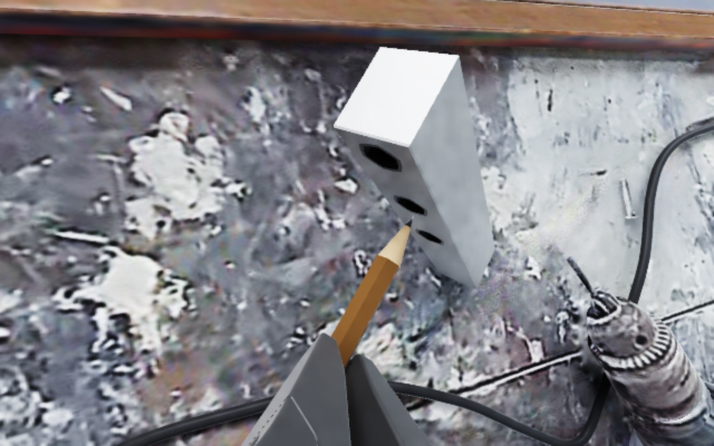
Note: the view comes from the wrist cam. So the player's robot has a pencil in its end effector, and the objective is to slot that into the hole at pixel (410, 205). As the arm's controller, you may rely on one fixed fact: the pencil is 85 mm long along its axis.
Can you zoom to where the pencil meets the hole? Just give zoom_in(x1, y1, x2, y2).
zoom_in(310, 130, 490, 310)
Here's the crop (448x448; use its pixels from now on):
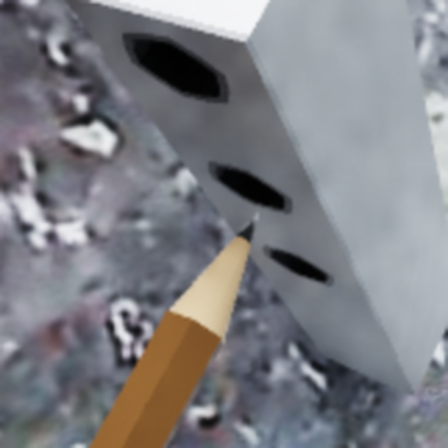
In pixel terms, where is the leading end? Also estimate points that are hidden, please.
(259, 211)
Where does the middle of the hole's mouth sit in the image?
(249, 188)
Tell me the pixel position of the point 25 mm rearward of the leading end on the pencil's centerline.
(148, 411)
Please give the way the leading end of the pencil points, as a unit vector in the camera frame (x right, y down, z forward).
[0.50, -0.83, 0.25]
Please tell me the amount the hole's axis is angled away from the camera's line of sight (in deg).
74 degrees
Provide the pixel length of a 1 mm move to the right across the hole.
7.9
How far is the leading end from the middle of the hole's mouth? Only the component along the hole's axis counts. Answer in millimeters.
6.1 mm
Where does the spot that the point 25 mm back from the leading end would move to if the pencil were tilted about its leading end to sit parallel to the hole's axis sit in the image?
(152, 414)
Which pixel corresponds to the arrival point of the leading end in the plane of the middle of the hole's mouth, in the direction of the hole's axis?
(283, 164)
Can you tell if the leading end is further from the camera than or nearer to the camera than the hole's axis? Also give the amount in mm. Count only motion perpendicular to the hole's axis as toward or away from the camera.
nearer, 14.7 mm
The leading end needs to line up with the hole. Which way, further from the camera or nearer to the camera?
further
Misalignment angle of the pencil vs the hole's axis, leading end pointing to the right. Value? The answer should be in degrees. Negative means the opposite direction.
1
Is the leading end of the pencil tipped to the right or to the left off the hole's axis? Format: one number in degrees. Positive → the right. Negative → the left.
1
